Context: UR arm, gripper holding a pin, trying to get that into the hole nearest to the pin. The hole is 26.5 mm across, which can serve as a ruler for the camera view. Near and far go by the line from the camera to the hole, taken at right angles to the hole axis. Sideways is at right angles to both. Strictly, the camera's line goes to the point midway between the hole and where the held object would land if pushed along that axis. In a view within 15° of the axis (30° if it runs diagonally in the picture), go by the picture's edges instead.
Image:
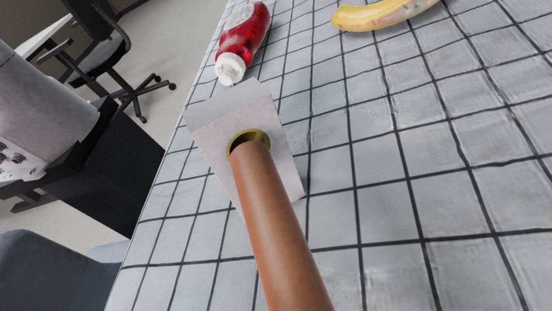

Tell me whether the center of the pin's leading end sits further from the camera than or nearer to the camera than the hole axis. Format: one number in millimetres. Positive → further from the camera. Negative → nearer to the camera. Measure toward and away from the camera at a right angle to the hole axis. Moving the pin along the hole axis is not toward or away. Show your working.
Leading end at (249, 155), hole at (248, 149)
Gap along the axis ≈ 9.3 mm
Pushed straight in, it lands at (244, 148)
Its miss has a component of 3.3 px nearer to the camera
Scale that way ≈ 1.22 px/mm
Offset = 3.3 / 1.22 = 2.7 mm
=> -2.7
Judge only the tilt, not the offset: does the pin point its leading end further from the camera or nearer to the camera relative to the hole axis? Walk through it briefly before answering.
If it were straight, the pin would be seen about 39° from end-on
It's seen about 45° from end-on
Its tail end leans 45 - 39 = 6° further from the camera, so its leading end points nearer to the camera
=> Nearer
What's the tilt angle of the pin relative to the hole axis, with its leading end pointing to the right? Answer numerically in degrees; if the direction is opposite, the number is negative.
10
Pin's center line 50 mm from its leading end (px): (271, 220)
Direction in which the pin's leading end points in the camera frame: [-0.29, -0.66, 0.69]
